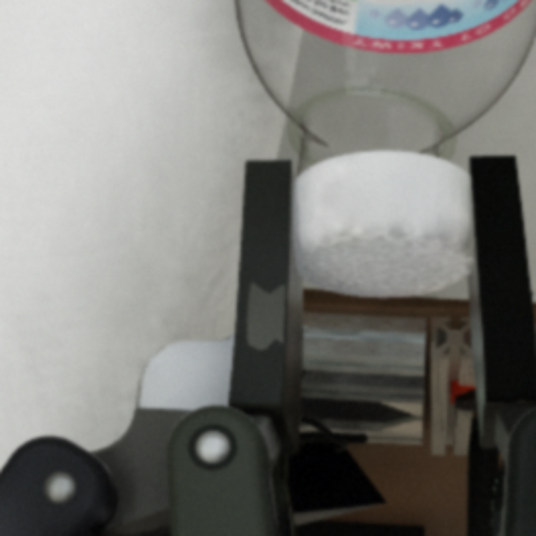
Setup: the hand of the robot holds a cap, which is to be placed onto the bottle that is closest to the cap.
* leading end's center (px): [384, 195]
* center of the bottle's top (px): [366, 193]
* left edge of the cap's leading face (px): [288, 193]
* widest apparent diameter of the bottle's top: 142 px
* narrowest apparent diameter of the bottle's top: 73 px
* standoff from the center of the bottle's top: 4.4 mm
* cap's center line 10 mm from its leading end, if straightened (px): [379, 253]
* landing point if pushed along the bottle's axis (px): [386, 171]

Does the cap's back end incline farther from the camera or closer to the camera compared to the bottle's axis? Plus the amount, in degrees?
4.9° farther

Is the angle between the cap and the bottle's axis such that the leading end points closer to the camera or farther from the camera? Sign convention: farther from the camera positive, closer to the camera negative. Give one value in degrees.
-4.9

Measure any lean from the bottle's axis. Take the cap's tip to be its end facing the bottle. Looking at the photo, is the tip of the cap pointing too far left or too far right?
It's pointing too far left.

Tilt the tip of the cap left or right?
Right

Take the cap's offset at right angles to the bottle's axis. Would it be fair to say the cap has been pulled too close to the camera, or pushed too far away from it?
pulled

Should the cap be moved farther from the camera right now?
Yes
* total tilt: 7.1°
